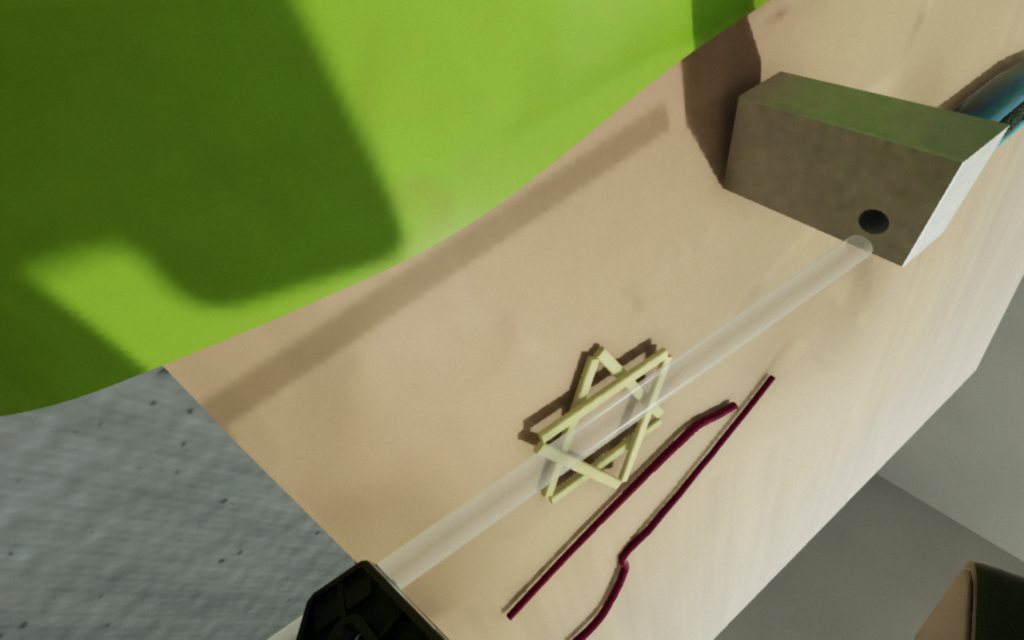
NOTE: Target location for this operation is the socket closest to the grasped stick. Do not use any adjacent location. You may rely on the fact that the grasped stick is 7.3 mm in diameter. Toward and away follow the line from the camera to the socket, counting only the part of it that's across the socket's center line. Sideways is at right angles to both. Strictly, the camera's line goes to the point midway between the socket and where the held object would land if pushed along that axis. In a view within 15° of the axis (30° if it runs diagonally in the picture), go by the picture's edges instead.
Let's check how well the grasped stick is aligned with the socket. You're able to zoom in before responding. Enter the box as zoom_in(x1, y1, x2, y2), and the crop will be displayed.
zoom_in(770, 190, 940, 360)
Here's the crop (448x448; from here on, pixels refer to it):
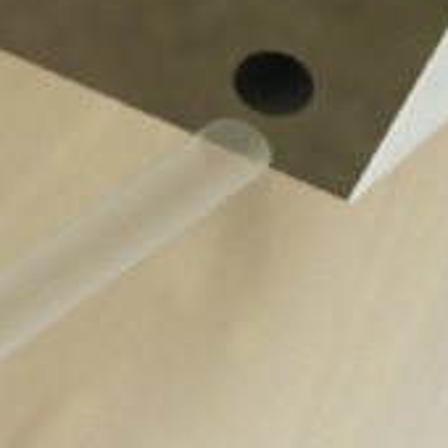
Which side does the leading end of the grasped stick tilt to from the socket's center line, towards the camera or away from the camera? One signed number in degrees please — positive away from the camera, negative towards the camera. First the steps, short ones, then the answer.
If it were straight, the grasped stick would be seen about 41° from end-on
It's seen about 43° from end-on
Its back end leans 43 - 41 = 2° away from the camera, so its leading end points towards the camera
Answer: -2
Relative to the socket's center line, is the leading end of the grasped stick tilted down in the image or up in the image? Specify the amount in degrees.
3° down
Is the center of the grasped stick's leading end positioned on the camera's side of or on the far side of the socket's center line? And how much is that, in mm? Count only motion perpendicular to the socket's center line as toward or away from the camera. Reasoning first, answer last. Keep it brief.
Leading end at (234, 148), socket at (272, 84)
Gap along the axis ≈ 10.9 mm
Pushed straight in, it lands at (294, 101)
Its miss has a component of 1.0 px towards the camera
Scale that way ≈ 8.63 px/mm
Offset = 1.0 / 8.63 = 0.1 mm
Answer: 0.1 mm to the camera's side
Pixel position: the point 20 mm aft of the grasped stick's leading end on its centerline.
(105, 240)
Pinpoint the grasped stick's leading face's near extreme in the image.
(258, 130)
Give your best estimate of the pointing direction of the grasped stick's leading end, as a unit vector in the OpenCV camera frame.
[0.83, -0.51, 0.21]
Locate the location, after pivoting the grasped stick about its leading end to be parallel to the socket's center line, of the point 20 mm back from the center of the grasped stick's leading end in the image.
(117, 242)
